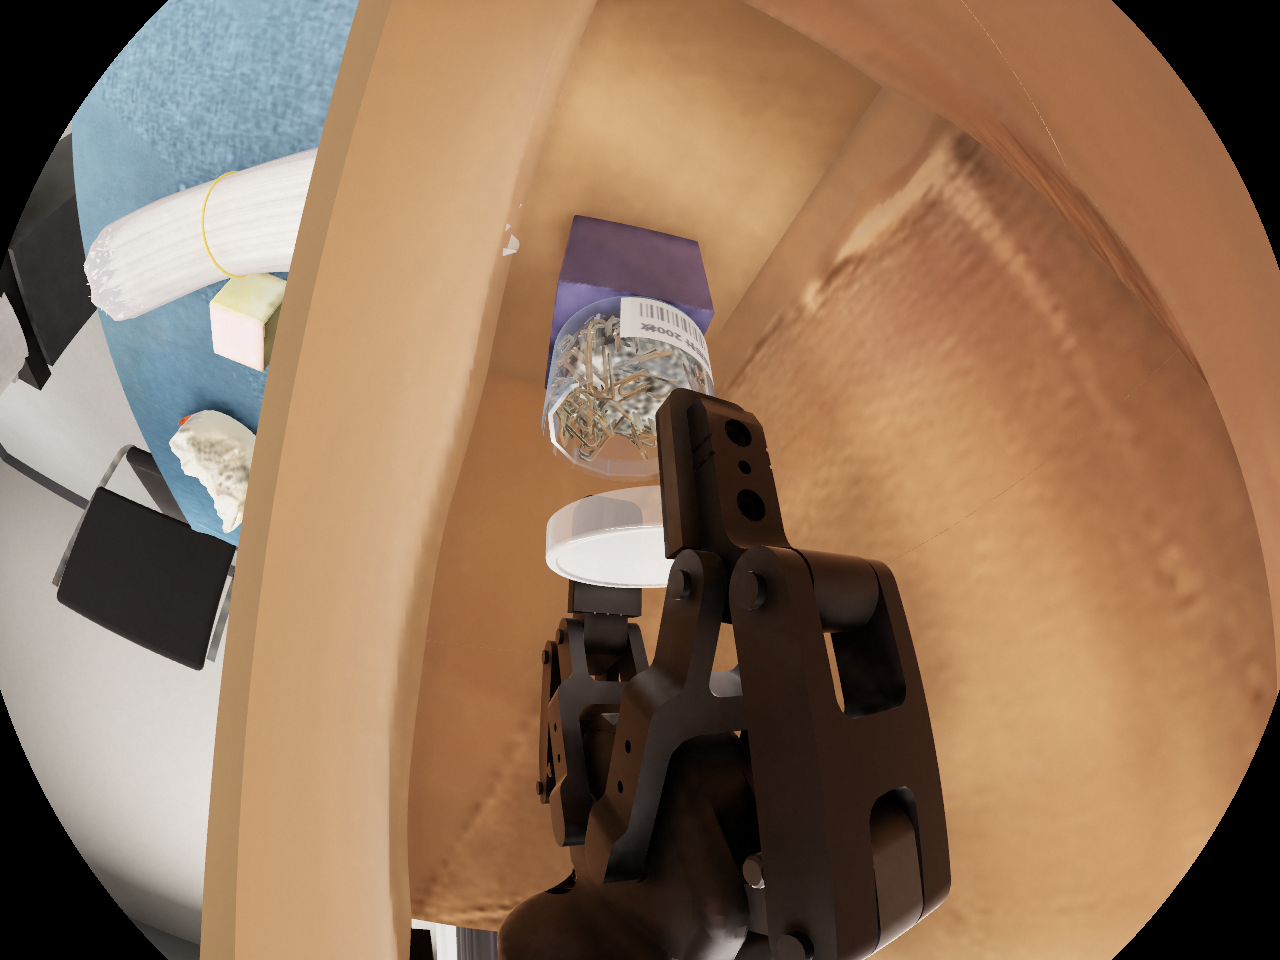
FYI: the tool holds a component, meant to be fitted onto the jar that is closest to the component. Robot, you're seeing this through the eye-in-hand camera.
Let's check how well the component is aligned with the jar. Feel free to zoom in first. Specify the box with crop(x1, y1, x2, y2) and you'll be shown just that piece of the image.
crop(440, 260, 780, 600)
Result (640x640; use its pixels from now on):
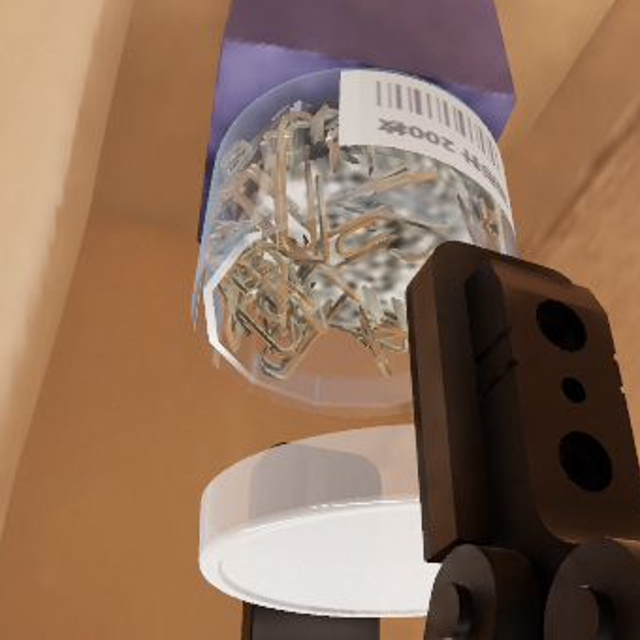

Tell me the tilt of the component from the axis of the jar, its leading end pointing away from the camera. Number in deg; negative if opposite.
-8

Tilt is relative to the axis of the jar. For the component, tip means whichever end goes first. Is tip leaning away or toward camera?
toward

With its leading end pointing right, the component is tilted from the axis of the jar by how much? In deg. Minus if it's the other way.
-1

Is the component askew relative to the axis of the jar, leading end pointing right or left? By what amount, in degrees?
Left, 1 deg

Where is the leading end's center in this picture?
(407, 511)

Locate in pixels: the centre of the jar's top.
(358, 320)

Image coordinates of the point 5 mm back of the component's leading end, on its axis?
(409, 545)

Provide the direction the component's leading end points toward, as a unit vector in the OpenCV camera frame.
[-0.04, -0.90, 0.43]

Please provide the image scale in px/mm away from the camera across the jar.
4.0

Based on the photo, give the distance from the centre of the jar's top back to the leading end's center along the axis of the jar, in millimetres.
35 mm

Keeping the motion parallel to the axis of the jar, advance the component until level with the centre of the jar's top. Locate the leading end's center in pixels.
(401, 318)
